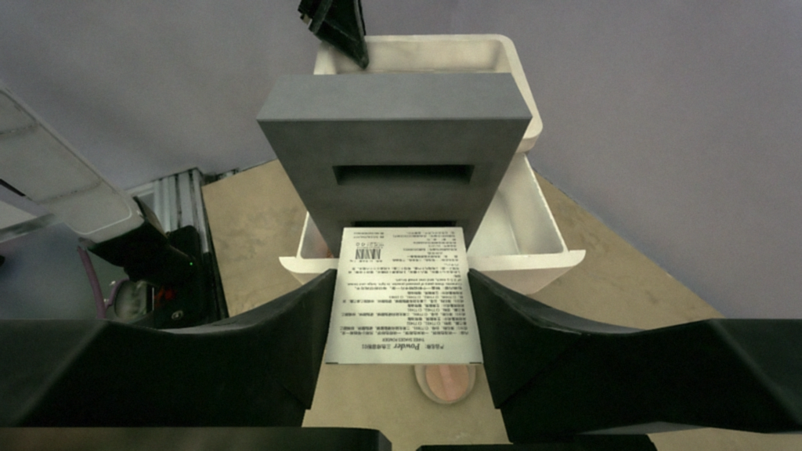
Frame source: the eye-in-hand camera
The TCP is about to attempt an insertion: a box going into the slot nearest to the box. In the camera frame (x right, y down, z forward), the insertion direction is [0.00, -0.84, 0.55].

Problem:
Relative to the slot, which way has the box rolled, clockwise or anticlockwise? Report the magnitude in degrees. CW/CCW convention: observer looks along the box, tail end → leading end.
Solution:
Clockwise, 0.3°
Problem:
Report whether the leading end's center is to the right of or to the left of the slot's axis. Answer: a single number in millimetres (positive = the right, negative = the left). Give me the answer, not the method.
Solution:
-0.4
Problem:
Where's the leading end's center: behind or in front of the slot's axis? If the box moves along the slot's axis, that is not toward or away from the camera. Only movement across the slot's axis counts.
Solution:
In front
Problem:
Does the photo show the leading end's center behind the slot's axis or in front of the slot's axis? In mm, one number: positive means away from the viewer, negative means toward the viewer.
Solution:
-14.7
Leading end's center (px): [402, 232]
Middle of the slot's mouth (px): [403, 226]
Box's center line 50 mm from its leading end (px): [403, 309]
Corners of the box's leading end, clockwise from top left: [343, 227], [462, 227], [457, 238], [348, 238]
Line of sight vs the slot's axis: 57.3°
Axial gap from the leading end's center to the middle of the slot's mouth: 14.3 mm
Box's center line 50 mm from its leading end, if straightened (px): [403, 308]
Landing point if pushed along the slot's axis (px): [402, 215]
